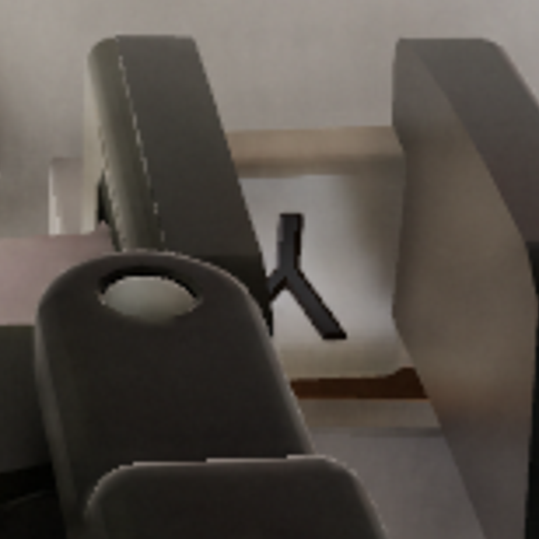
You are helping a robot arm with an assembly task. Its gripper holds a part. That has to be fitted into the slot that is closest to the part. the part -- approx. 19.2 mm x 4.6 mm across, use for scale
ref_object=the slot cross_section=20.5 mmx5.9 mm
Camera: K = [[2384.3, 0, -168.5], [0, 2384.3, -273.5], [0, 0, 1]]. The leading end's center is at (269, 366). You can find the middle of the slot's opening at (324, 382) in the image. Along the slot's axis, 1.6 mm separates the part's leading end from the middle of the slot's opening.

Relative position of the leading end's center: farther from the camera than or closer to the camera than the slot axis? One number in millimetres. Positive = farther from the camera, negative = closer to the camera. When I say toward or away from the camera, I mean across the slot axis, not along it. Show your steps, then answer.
Leading end at (269, 366), slot at (324, 382)
Gap along the axis ≈ 1.6 mm
Pushed straight in, it lands at (268, 387)
Its miss has a component of 9.5 px closer to the camera
Scale that way ≈ 5.24 px/mm
Offset = 9.5 / 5.24 = 1.8 mm
So: -1.8

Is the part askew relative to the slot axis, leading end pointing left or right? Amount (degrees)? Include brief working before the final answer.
Leading end at (269, 366)
10 mm back along its center line: (277, 253)
If it were straight, that would be at (271, 235)
The difference has a component of 6.8 px right
At about 14.02 px/mm, that's 6.8 / 14.02 = 0.5 mm
Its back end leans asin(0.5 / 10) = 3° that way, so its leading end points left
So: 3° left

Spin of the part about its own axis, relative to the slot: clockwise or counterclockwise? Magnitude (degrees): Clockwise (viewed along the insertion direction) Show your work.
Across its leading end, its midline runs from (140, 371) to (397, 361)
Matched to the slot, that would run from (138, 364) to (400, 369)
So it's rolled about 5° counterclockwise
So: 5° counterclockwise

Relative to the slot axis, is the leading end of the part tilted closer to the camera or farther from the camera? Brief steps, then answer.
If it were straight, the part would be seen about 68° from end-on
It's seen about 53° from end-on
Its back end leans 68 - 53 = 15° closer to the camera, so its leading end points farther from the camera
So: farther

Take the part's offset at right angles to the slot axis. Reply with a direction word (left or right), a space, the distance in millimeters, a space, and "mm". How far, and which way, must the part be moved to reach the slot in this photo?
right 4.0 mm
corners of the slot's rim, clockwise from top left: (181, 365), (455, 368), (473, 399), (190, 396)
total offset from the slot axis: 4.4 mm
